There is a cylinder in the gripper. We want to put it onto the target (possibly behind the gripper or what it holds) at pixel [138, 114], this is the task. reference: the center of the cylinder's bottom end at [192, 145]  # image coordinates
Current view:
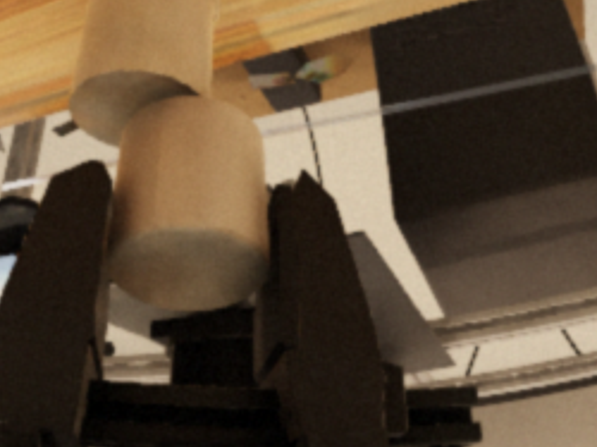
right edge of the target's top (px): [210, 120]

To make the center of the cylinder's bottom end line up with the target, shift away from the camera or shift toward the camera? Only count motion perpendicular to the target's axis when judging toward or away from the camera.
toward

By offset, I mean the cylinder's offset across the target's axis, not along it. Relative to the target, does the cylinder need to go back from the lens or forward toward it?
Forward toward the lens, 4.1 mm.
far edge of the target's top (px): [137, 151]
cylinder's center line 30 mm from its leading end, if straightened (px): [185, 284]
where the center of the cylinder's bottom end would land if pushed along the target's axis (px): [193, 130]
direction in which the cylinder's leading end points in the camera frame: [0.00, -0.70, 0.72]

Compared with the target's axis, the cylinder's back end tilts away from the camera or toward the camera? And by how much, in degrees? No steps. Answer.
toward, 11 deg

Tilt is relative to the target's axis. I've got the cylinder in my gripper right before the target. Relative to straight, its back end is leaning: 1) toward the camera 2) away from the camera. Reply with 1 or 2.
1
